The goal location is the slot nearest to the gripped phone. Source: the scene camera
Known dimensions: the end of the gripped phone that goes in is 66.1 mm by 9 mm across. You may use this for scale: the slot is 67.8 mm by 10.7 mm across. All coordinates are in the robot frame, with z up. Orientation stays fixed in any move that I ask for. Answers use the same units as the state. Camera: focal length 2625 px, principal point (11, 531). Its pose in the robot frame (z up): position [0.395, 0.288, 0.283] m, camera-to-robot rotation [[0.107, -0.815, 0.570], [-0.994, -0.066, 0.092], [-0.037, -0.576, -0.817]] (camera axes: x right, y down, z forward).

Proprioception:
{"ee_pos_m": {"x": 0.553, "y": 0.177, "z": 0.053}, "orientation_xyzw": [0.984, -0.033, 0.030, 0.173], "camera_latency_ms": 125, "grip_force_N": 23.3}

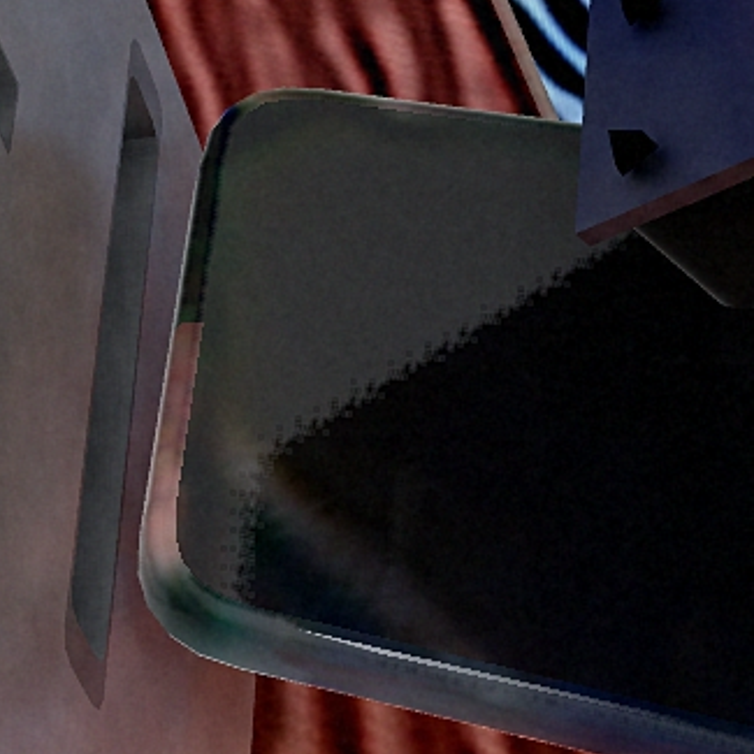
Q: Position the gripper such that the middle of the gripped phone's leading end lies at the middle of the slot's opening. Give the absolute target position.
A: {"x": 0.553, "y": 0.182, "z": 0.051}
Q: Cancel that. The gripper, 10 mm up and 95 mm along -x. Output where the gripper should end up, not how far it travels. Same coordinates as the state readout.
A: {"x": 0.458, "y": 0.177, "z": 0.063}
